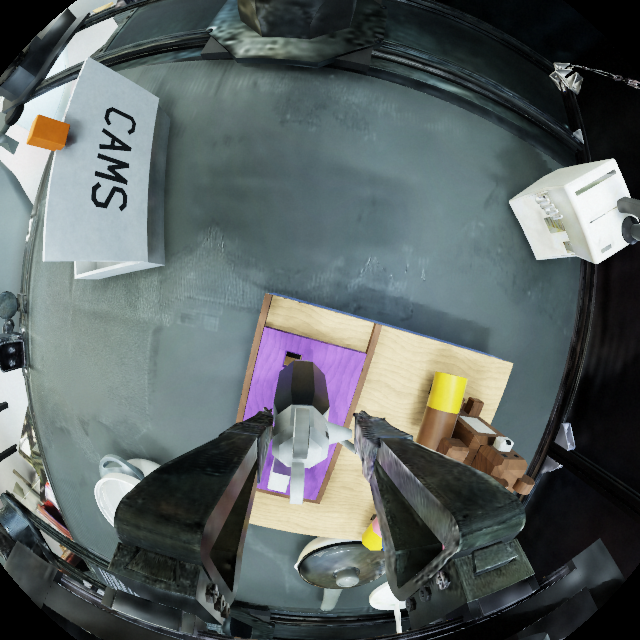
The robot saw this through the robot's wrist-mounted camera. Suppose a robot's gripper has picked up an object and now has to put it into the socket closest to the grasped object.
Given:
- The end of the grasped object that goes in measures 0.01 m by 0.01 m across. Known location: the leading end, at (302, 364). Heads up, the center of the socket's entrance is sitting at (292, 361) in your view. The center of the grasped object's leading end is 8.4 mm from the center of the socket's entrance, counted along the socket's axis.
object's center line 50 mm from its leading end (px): (301, 405)
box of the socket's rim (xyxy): [282, 350, 302, 371]
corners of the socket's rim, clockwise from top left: (286, 350), (302, 355), (298, 371), (282, 366)
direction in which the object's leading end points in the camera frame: [-0.05, -0.25, 0.97]
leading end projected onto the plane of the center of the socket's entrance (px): (302, 361)
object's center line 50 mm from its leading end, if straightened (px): (300, 392)
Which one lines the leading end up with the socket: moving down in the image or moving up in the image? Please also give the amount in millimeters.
0 mm
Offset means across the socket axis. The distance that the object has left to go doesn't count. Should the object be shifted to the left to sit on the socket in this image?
Yes
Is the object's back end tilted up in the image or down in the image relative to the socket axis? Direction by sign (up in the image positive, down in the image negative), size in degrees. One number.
-8.3
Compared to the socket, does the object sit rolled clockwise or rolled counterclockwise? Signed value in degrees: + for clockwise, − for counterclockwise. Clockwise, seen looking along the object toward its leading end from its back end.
-10.5
